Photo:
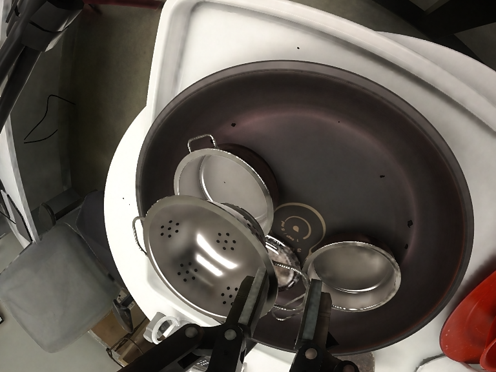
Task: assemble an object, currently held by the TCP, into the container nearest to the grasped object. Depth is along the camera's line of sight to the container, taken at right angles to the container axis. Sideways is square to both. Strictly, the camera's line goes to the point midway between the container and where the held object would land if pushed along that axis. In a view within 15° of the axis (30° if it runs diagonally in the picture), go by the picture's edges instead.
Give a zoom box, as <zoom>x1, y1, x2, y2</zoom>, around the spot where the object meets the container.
<zoom>130, 80, 400, 350</zoom>
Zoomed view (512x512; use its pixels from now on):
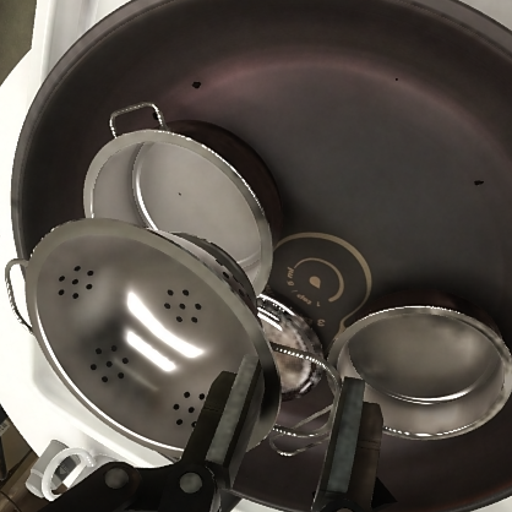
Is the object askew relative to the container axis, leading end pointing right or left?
Right
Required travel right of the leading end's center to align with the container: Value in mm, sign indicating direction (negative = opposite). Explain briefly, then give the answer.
Leading end at (190, 297), container at (169, 233)
Gap along the axis ≈ 32.4 mm
Pushed straight in, it lands at (223, 254)
Its miss has a component of 54.8 px right
Scale that way ≈ 2.21 px/mm
Offset = 54.8 / 2.21 = 24.8 mm
Answer: -24.8
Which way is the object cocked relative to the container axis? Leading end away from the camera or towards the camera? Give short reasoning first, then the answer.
Leading end at (190, 297)
30 mm back along its center line: (151, 340)
If it were straight, that would be at (152, 346)
The difference has a component of 3.9 px towards the camera
At about 1.63 px/mm, that's 3.9 / 1.63 = 2.4 mm
Its back end leans asin(2.4 / 30) = 5° that way, so its leading end points away from the camera
Answer: Away
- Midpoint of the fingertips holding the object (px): (300, 384)
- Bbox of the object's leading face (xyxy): [130, 231, 258, 354]
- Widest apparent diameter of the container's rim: 195 px
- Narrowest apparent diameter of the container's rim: 143 px
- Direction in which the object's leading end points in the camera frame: [0.40, -0.35, 0.85]
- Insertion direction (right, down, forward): [0.40, -0.44, 0.81]
